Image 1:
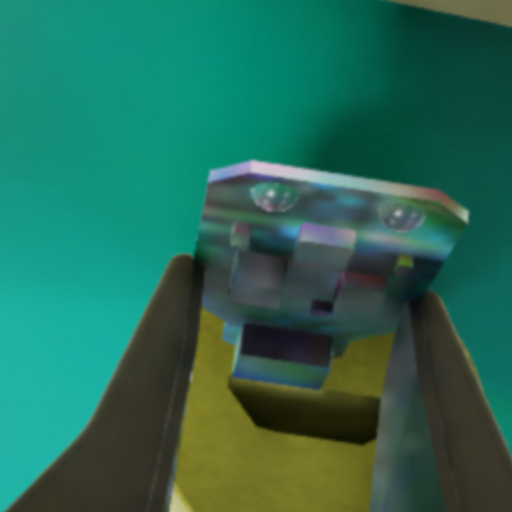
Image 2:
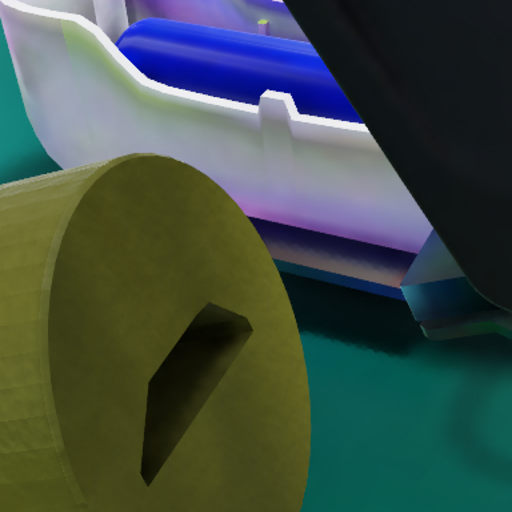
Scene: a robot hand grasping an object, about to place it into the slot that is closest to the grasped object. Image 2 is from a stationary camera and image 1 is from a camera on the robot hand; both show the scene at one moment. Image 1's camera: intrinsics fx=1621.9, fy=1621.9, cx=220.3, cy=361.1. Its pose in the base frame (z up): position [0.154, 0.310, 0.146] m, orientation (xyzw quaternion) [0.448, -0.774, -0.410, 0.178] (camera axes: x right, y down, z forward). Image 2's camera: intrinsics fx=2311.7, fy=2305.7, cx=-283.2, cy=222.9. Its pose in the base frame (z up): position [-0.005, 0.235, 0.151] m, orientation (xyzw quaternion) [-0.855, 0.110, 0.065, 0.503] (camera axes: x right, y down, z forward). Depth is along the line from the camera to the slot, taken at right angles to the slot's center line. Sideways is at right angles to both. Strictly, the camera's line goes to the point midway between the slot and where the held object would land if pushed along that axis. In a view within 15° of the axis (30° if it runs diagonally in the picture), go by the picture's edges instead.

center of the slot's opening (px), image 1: [323, 414]
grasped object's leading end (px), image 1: [278, 363]
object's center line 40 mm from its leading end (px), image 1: [341, 203]
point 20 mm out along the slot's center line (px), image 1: [354, 361]
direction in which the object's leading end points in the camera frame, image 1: [-0.09, 0.31, 0.95]
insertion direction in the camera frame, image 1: [-0.09, 0.29, 0.95]
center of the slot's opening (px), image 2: [187, 377]
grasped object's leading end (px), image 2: [427, 278]
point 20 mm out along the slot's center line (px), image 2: [412, 343]
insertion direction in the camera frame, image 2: [-0.70, 0.18, 0.69]
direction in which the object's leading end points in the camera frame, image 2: [-0.71, 0.17, 0.68]
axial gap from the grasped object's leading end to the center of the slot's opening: 19.1 mm
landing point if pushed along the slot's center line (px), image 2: [217, 315]
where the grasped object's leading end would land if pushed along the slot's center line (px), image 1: [256, 413]

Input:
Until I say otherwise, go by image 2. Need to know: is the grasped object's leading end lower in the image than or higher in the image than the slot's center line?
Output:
higher

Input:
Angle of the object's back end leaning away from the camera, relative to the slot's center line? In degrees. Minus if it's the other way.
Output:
1

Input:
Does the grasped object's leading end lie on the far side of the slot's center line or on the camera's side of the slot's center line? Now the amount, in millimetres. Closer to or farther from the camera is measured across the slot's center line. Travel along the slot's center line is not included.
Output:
far side, 5.9 mm

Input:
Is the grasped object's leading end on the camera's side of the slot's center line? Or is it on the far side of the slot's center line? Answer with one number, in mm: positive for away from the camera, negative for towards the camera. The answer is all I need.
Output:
5.9
